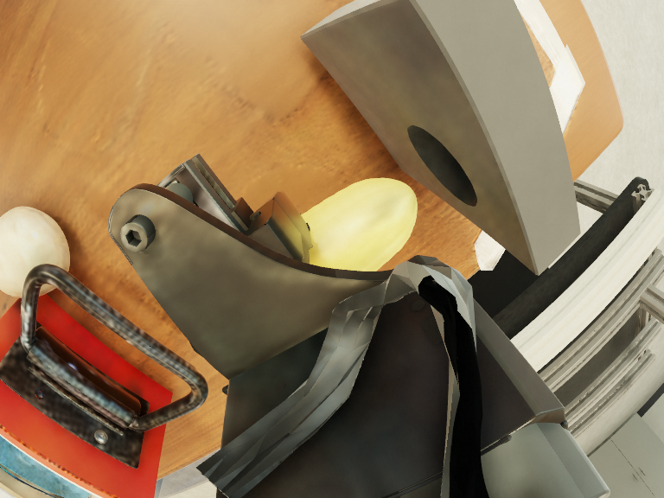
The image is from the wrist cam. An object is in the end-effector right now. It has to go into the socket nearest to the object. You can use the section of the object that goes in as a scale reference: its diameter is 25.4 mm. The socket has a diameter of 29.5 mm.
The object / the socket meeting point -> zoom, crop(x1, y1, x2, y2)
crop(240, 50, 500, 310)
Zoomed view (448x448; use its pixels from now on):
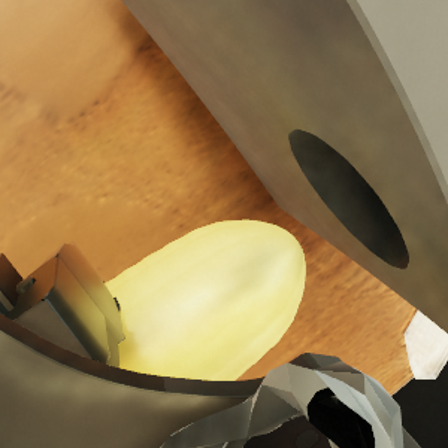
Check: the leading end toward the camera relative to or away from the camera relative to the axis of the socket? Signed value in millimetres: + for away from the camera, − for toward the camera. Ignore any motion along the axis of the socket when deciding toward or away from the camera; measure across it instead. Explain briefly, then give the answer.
Leading end at [296, 241], socket at [347, 200]
Gap along the axis ≈ 9.1 mm
Pushed straight in, it lands at [331, 211]
Its miss has a component of 19.8 px away from the camera
Scale that way ≈ 1.33 px/mm
Offset = 19.8 / 1.33 = 14.9 mm
So: 14.9
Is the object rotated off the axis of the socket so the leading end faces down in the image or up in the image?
Down
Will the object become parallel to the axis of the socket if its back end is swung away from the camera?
Yes
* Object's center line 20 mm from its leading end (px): [213, 302]
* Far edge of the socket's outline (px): [332, 212]
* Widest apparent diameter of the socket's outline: 178 px
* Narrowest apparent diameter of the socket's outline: 46 px
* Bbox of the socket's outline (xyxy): [288, 129, 409, 268]
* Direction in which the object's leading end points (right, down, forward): [0.80, -0.59, -0.11]
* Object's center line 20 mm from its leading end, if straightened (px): [217, 307]
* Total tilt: 4 deg
